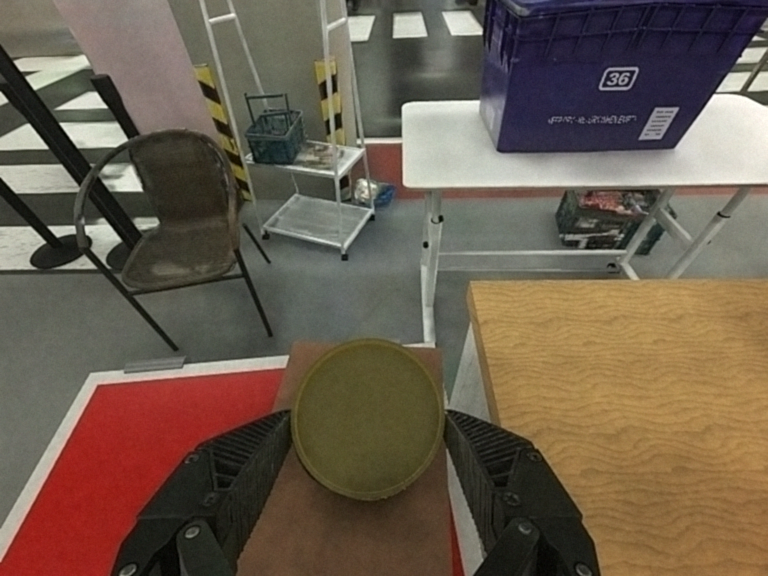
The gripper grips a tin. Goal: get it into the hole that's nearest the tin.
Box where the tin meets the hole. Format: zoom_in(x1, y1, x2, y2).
zoom_in(260, 270, 520, 530)
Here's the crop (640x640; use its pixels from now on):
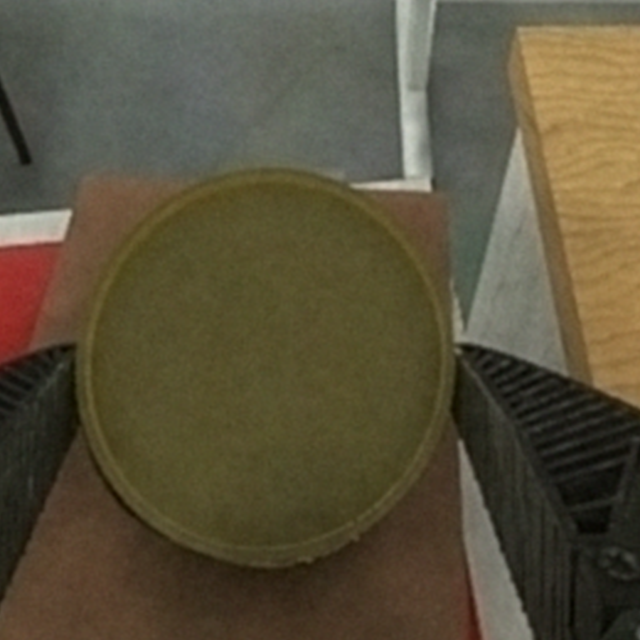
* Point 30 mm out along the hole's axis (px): (219, 321)
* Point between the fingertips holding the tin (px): (272, 328)
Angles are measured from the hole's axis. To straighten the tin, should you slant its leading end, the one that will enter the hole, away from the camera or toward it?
toward
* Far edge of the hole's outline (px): (207, 243)
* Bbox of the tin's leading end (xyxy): [116, 233, 429, 565]
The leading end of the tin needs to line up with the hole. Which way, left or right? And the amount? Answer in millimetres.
Left, 9.1 mm
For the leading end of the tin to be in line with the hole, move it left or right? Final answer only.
Left
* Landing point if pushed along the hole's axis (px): (275, 394)
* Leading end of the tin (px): (273, 382)
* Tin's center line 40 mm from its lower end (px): (265, 339)
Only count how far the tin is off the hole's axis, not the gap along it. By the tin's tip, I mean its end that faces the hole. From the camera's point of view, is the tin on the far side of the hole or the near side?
The near side
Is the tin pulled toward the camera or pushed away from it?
pulled
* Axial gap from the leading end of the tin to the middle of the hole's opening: 7.6 mm
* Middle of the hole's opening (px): (233, 374)
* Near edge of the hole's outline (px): (265, 542)
